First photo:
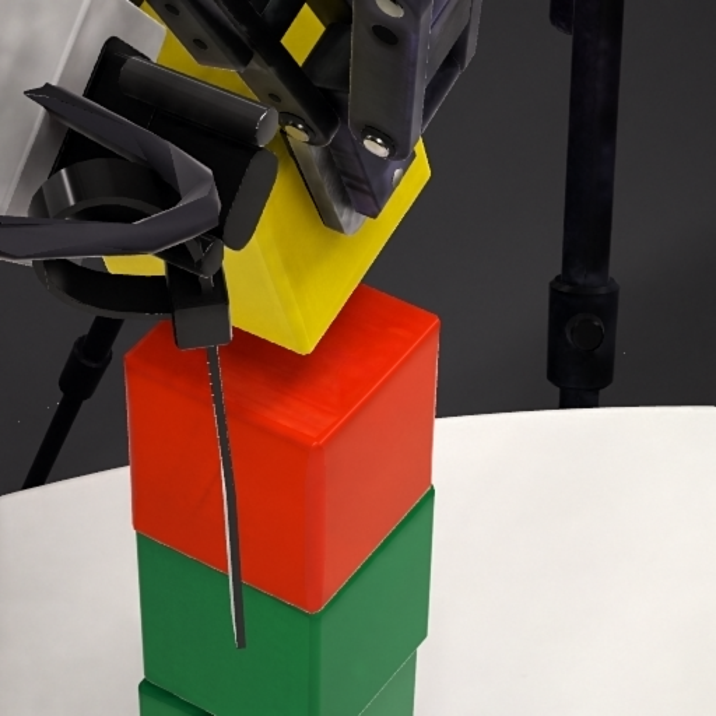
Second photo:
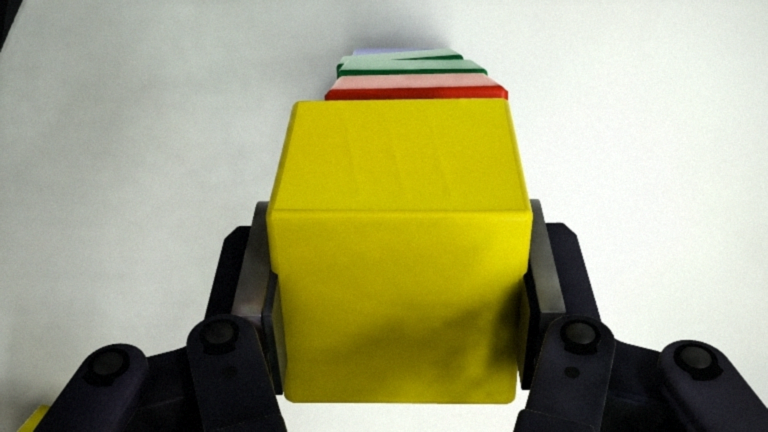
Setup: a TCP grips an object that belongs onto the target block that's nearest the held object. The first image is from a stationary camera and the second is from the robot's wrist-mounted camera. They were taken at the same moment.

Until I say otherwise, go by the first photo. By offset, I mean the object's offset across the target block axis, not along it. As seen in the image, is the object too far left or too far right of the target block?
Too far left

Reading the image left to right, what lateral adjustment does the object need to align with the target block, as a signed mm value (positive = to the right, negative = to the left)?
+2.6 mm

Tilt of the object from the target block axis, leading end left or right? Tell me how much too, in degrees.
right, 11 degrees

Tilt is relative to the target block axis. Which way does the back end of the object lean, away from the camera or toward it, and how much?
Toward the camera, 16 degrees.

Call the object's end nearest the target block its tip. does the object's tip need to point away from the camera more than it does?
no

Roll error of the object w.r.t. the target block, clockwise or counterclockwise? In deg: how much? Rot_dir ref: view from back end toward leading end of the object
0 degrees

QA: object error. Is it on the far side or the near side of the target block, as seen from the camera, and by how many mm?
Far side, 4.6 mm
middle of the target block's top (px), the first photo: [283, 333]
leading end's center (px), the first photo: [269, 223]
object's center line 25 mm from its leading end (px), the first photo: [244, 150]
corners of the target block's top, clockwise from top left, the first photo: [118, 354], [250, 233], [444, 313], [319, 443]
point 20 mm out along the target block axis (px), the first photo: [282, 259]
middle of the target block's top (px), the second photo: [417, 177]
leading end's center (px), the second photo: [400, 189]
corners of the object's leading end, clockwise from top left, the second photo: [290, 98], [509, 95], [498, 269], [305, 271]
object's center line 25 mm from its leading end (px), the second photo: [401, 248]
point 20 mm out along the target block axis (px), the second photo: [419, 193]
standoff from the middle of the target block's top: 2.57 cm
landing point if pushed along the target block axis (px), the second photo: [399, 169]
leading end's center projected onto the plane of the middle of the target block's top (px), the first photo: [270, 319]

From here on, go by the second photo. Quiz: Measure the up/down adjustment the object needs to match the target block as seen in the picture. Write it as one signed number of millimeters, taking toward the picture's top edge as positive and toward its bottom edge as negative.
-2.3 mm

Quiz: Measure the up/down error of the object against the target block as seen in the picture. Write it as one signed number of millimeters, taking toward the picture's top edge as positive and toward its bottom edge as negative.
+2.3 mm
